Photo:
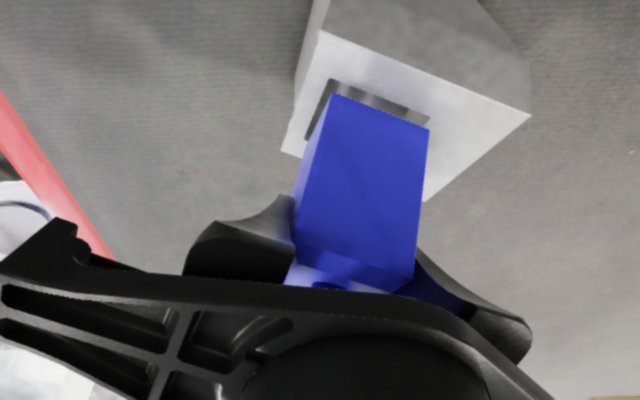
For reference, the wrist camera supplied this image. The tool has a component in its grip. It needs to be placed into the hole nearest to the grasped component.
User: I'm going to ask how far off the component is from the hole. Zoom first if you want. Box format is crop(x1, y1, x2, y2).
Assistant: crop(250, 40, 560, 350)
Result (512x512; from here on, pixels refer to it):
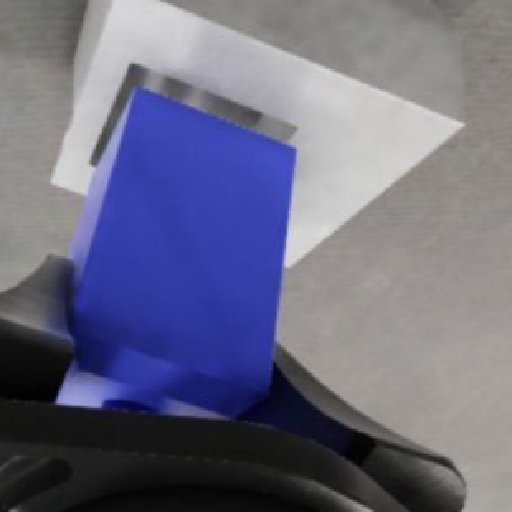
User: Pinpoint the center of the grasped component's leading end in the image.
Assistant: [186, 159]
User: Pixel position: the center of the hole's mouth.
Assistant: [183, 147]
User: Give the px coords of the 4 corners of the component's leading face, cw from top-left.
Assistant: [139, 81], [296, 143], [223, 220], [94, 173]
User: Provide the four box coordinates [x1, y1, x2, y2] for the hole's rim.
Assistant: [87, 61, 299, 214]
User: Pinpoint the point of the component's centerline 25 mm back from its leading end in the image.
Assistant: [171, 232]
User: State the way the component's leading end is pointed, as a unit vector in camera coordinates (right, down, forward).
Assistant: [0.22, -0.86, 0.46]
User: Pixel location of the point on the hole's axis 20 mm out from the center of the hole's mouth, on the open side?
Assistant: [171, 203]
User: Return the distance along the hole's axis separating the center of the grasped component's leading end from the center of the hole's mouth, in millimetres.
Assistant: 3.5
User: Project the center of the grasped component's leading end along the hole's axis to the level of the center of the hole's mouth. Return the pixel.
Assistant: [188, 150]
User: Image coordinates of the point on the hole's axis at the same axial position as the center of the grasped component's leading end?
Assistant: [181, 157]
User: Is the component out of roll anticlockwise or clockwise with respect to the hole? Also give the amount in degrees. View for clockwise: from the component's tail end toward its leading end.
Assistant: 1° clockwise
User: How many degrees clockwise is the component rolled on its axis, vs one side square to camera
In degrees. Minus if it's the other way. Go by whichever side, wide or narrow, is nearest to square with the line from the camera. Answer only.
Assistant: 15
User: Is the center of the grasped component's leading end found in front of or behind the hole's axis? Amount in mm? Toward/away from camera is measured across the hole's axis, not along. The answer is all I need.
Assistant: 0.7 mm behind
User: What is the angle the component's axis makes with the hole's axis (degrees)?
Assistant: 1
